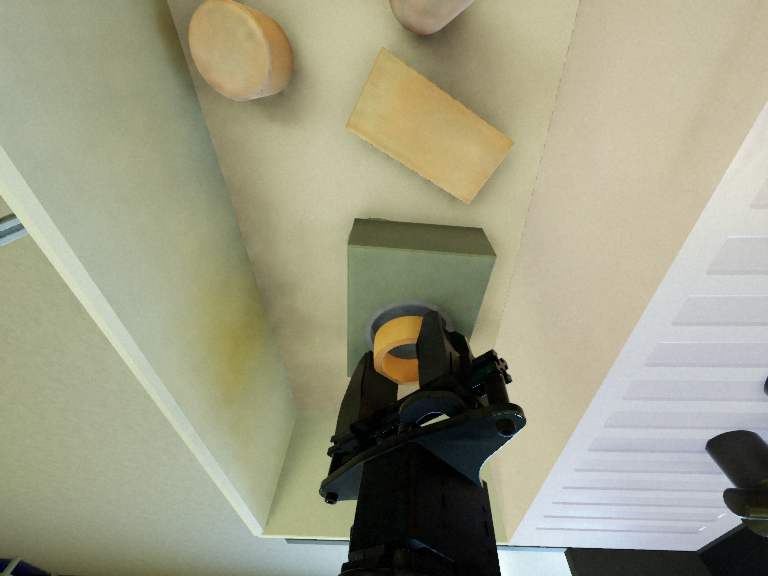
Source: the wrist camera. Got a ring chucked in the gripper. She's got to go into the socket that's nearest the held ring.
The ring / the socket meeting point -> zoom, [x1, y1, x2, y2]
[320, 260, 480, 420]
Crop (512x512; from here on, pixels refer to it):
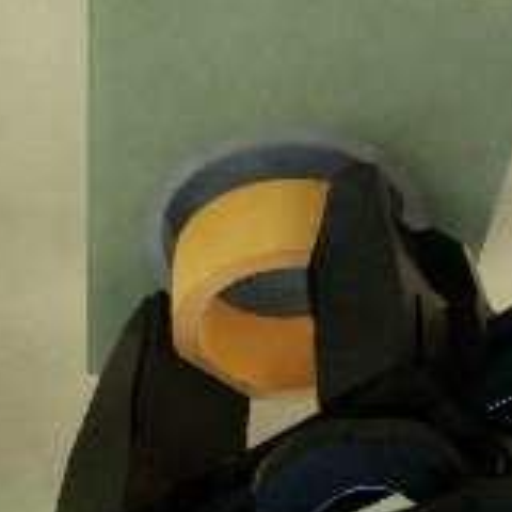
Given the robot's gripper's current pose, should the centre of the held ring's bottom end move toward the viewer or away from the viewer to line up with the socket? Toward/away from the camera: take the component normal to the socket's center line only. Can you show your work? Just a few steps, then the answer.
Leading end at (288, 261), socket at (285, 240)
Gap along the axis ≈ 2.6 mm
Pushed straight in, it lands at (287, 250)
Its miss has a component of 10.5 px away from the viewer
Scale that way ≈ 4.04 px/mm
Offset = 10.5 / 4.04 = 2.6 mm
Answer: toward
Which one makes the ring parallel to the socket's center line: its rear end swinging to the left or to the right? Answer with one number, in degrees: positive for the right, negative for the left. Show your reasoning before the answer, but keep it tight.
Leading end at (288, 261)
10 mm back along its center line: (291, 305)
If it were straight, that would be at (289, 303)
The difference has a component of 1.3 px to the right
At about 5.89 px/mm, that's 1.3 / 5.89 = 0.2 mm
Its rear end leans asin(0.2 / 10) = 1° that way, so its leading end points to the left
Answer: -1
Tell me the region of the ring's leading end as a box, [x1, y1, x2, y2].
[174, 178, 402, 332]
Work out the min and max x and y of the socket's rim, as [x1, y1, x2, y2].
[161, 143, 411, 324]
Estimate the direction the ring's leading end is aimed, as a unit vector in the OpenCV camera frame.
[0.01, -0.63, 0.78]
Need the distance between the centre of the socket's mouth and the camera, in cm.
18.2 cm
